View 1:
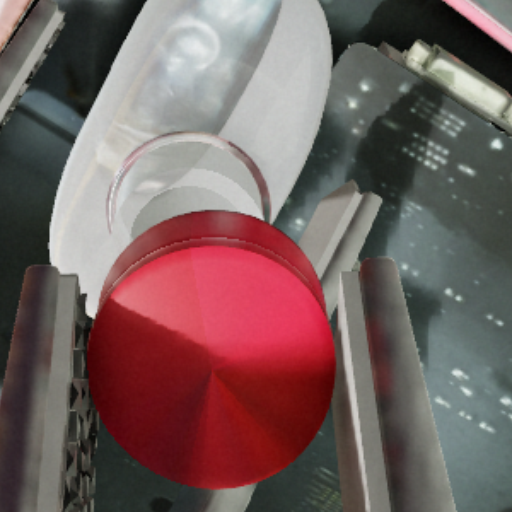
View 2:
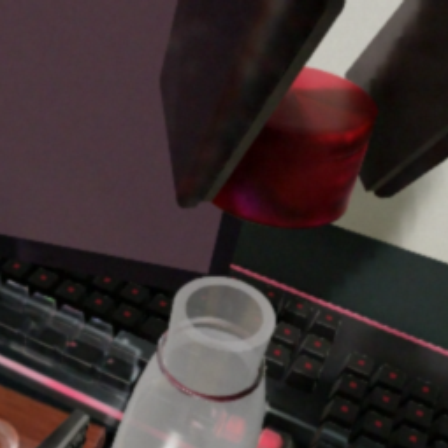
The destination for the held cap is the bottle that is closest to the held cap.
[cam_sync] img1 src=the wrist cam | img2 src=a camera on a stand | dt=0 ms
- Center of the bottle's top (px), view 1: (189, 243)
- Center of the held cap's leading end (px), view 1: (213, 323)
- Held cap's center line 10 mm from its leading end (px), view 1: (212, 348)
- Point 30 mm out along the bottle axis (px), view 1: (189, 314)
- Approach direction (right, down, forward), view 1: [0.01, -0.21, 0.98]
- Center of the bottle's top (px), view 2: (224, 312)
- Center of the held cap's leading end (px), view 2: (273, 185)
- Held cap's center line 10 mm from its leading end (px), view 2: (285, 136)
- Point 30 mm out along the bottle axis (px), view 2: (254, 208)
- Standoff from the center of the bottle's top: 35 mm
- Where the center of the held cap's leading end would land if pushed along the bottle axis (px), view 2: (235, 309)
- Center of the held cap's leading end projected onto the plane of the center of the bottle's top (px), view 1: (208, 239)
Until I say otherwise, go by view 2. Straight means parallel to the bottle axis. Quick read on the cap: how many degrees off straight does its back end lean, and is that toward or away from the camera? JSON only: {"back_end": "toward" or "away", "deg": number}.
{"back_end": "away", "deg": 3}
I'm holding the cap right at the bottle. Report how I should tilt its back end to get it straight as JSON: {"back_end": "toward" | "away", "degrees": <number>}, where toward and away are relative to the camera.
{"back_end": "toward", "degrees": 3}
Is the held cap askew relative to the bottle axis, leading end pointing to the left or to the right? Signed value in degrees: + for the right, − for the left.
4
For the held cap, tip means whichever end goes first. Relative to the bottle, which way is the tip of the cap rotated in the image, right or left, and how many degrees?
Right, 4 degrees
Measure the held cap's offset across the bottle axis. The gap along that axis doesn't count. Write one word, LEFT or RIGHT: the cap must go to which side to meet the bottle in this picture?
LEFT
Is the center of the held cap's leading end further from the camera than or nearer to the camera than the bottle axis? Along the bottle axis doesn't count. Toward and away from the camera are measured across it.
Further
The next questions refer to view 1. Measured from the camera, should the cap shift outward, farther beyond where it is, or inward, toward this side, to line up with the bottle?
Outward
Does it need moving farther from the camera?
Yes.
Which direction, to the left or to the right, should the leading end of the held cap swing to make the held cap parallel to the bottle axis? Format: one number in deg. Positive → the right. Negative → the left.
-1
